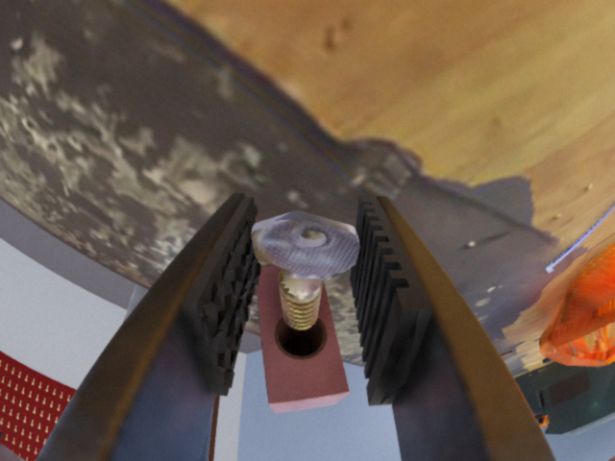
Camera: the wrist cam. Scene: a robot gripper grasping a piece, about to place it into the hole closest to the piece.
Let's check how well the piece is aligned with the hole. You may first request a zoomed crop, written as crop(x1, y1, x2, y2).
crop(200, 220, 380, 400)
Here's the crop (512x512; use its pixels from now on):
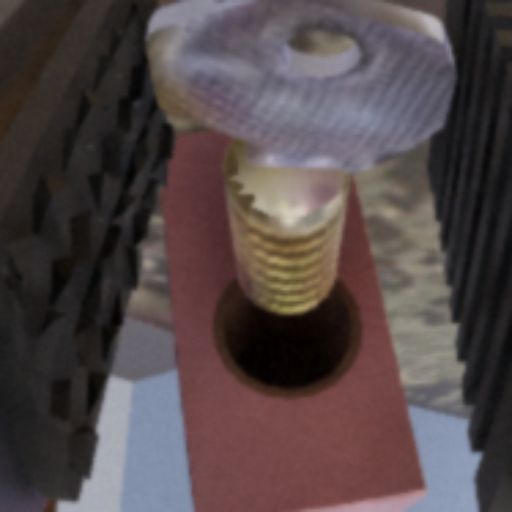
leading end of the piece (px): (286, 271)
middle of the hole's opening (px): (287, 326)
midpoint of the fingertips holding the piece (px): (310, 54)
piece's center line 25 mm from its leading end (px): (286, 181)
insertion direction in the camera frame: [-0.05, 0.66, 0.75]
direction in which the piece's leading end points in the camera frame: [-0.02, 0.61, 0.79]
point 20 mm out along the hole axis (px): (292, 260)
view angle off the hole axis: 20 degrees
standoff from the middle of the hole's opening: 2.7 mm
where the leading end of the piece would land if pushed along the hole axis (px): (286, 280)
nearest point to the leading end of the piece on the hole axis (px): (288, 319)
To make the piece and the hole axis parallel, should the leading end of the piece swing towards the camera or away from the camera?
towards
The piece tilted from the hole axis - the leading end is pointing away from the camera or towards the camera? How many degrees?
3 degrees away
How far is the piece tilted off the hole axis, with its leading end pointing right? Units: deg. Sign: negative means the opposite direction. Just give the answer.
1
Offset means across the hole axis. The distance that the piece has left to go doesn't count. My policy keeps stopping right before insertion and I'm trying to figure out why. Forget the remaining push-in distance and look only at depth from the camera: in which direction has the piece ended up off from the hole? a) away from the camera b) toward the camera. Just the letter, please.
a
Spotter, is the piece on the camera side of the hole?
No
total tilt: 4 degrees
